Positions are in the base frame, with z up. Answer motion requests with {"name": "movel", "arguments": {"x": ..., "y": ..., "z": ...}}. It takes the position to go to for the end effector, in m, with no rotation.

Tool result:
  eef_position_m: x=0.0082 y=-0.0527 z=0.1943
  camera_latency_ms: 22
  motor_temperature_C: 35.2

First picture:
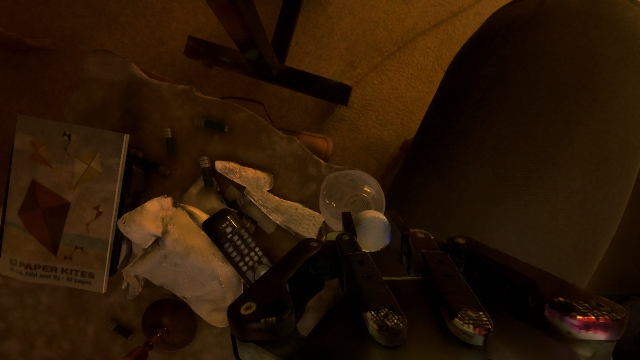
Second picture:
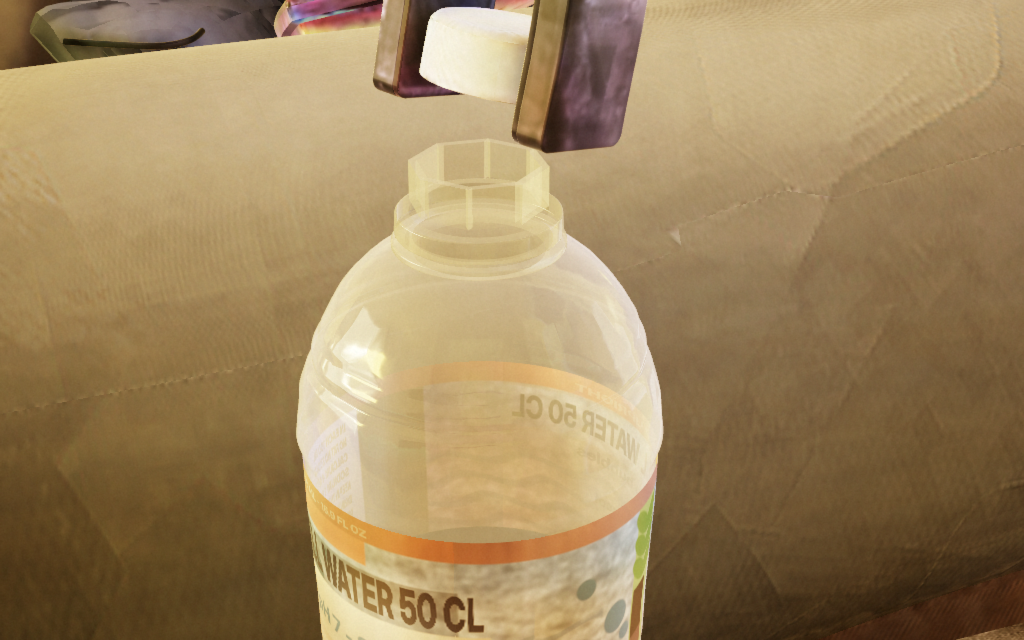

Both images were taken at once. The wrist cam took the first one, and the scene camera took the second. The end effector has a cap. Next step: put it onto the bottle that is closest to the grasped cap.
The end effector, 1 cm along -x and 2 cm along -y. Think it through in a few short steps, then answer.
Now at x=0.0082 y=-0.0527 z=0.1943
Move by x=-0.0100 y=-0.0200 z=0.0000
x: 0.0082 - 0.0100 = -0.0018
y: -0.0527 - 0.0200 = -0.0727
z: 0.1943 + 0.0000 = 0.1943
=> {"name": "movel", "arguments": {"x": -0.0018, "y": -0.0727, "z": 0.1943}}
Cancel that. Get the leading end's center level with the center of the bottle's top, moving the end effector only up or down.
{"name": "movel", "arguments": {"x": 0.0082, "y": -0.0527, "z": 0.1847}}
